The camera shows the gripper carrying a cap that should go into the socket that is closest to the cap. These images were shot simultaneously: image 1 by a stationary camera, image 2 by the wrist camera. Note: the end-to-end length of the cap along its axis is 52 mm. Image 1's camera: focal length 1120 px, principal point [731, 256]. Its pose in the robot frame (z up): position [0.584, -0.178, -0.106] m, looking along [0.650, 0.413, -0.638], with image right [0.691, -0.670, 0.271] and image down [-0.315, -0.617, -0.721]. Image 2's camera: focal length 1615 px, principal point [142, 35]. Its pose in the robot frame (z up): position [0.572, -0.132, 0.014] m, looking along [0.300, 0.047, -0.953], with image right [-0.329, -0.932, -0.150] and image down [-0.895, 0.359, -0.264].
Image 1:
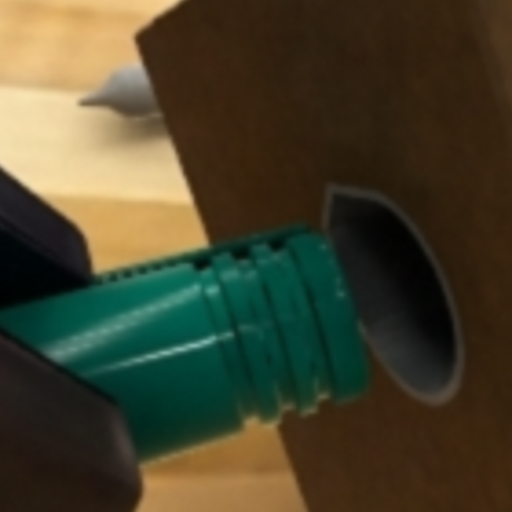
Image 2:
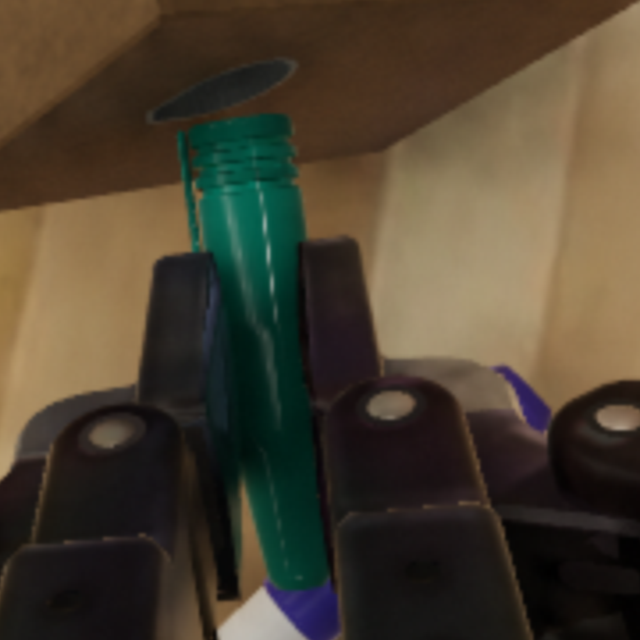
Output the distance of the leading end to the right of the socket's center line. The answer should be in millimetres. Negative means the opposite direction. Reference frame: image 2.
0
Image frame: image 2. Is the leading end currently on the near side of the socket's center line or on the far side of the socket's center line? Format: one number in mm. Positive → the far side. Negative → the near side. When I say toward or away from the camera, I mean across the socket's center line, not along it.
0
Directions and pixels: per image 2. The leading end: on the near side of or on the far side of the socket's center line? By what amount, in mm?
0 mm
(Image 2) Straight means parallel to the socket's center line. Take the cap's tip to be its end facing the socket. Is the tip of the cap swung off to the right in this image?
Yes.
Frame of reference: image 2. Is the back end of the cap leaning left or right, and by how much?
Left, 12.4°
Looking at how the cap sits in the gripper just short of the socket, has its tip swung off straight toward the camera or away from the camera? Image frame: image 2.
Its tip has swung 8.7° toward the camera.
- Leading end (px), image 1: [341, 304]
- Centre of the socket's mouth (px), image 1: [388, 288]
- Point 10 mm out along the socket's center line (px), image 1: [256, 338]
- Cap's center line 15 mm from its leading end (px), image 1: [107, 372]
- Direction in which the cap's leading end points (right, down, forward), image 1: [0.85, -0.27, 0.45]
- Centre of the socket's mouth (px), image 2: [221, 92]
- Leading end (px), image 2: [232, 121]
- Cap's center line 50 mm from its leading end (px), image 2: [298, 568]
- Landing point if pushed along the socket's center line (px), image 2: [221, 92]
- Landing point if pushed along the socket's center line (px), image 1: [389, 286]
